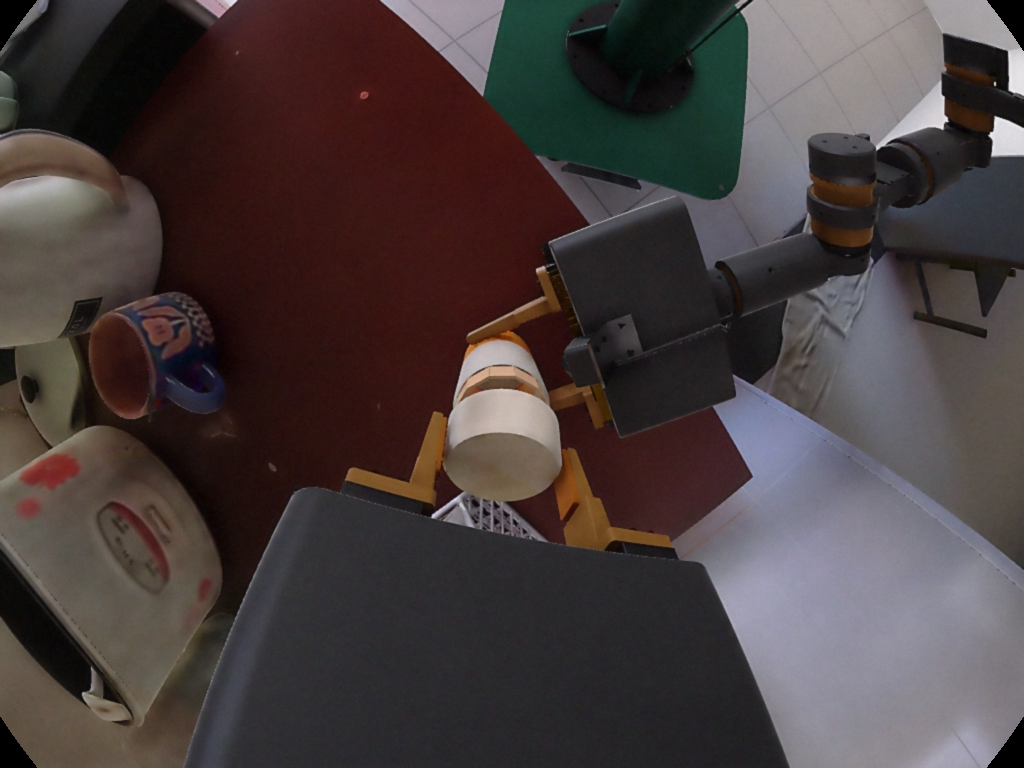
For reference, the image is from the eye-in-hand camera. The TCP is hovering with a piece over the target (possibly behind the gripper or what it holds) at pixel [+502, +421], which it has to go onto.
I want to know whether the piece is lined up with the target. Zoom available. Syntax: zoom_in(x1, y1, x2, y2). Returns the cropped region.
zoom_in(390, 330, 570, 510)
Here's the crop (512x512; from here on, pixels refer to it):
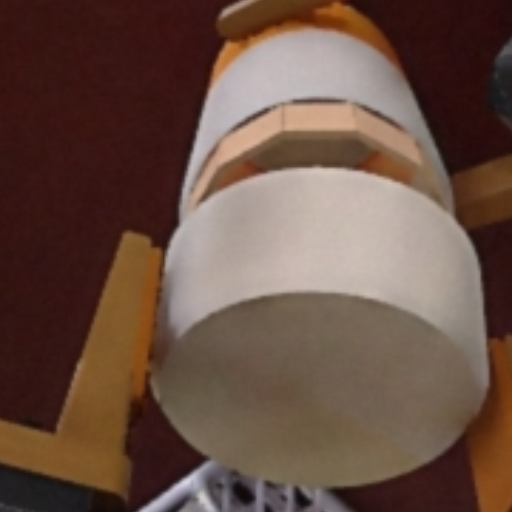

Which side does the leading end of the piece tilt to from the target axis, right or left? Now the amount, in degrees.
right, 5°

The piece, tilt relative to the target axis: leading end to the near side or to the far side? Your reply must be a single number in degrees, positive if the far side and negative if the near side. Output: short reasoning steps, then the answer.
If it were straight, the piece would be seen about 23° from end-on
It's seen about 47° from end-on
Its back end leans 47 - 23 = 24° to the far side, so its leading end points to the near side
=> -24

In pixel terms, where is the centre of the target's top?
(320, 261)

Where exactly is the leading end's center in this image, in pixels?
(322, 286)

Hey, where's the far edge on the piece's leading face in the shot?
(334, 385)

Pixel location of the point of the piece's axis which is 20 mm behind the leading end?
(317, 382)

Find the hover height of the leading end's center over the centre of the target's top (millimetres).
11.0 mm

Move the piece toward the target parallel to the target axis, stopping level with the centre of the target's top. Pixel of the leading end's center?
(320, 261)

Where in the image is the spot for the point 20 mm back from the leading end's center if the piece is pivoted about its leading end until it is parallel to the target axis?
(325, 340)
